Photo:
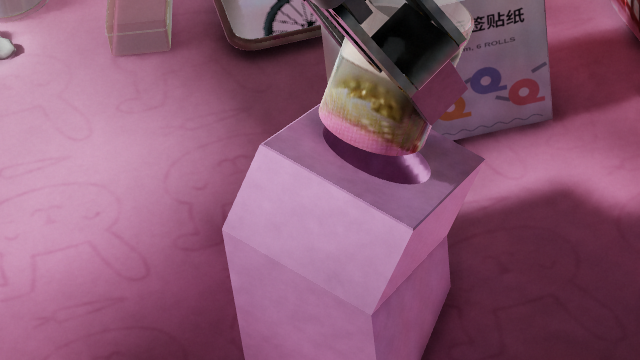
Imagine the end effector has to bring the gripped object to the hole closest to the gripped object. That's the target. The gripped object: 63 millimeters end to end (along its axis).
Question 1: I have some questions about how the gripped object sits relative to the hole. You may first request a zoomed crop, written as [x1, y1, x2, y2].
[250, 30, 490, 270]
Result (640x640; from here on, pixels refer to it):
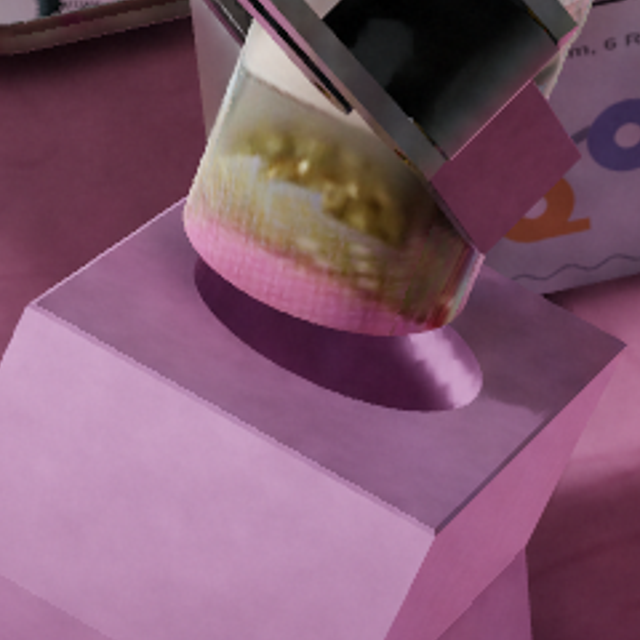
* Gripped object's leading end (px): (324, 257)
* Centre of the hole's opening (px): (338, 324)
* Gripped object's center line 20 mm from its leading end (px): (362, 156)
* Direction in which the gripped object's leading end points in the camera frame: [-0.31, 0.83, 0.46]
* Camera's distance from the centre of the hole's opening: 85.2 cm
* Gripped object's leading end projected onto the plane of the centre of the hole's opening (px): (306, 293)
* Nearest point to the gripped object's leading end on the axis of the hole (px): (356, 287)
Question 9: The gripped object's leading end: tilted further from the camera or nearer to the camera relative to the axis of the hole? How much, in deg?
Further, 4°
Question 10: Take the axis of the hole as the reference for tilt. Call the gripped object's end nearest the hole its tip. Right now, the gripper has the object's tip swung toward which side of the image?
Right
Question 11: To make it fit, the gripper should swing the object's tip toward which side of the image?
Left
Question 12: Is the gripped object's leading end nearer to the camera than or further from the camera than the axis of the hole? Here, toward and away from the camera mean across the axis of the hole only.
Further
